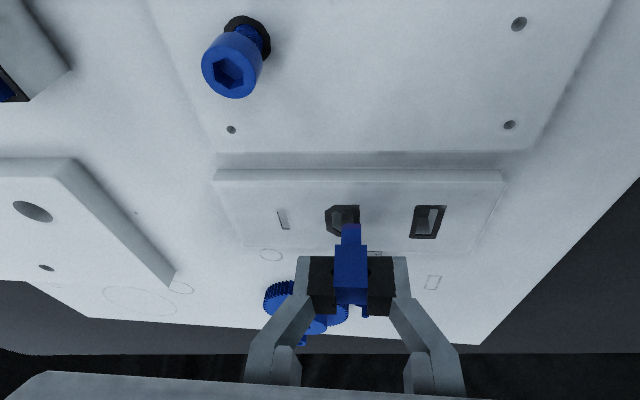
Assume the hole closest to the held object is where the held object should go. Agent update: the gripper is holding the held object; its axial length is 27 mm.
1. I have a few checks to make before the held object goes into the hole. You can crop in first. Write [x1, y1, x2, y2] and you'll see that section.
[270, 170, 410, 310]
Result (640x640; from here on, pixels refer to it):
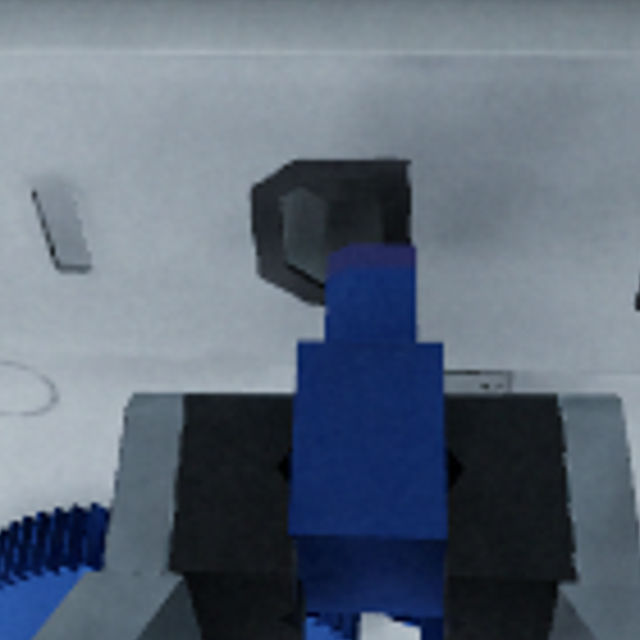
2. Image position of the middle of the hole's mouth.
[332, 236]
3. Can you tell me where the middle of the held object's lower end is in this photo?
[373, 289]
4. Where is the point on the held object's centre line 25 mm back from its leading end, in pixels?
[370, 557]
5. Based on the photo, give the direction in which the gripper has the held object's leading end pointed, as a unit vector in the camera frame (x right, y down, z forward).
[0.07, -0.83, 0.56]
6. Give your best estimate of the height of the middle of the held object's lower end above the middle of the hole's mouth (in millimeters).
9.4 mm
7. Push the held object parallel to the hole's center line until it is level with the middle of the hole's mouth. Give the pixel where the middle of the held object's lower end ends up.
[375, 210]
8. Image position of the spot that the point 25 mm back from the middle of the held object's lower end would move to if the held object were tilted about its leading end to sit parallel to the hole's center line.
[364, 542]
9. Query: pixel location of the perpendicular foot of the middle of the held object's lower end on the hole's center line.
[327, 314]
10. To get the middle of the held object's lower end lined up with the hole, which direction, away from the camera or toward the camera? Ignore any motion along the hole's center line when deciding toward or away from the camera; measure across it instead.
away
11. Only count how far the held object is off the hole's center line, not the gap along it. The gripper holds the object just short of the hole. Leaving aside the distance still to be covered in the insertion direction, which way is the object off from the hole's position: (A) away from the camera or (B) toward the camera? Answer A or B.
B
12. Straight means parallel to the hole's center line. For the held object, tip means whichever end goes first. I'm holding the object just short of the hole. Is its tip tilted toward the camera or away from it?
Toward the camera.
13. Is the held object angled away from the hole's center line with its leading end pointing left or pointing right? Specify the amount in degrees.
left, 1°
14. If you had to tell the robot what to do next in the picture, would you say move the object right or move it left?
I'd say move it left.
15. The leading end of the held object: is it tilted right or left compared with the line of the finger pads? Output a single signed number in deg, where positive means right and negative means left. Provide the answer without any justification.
0
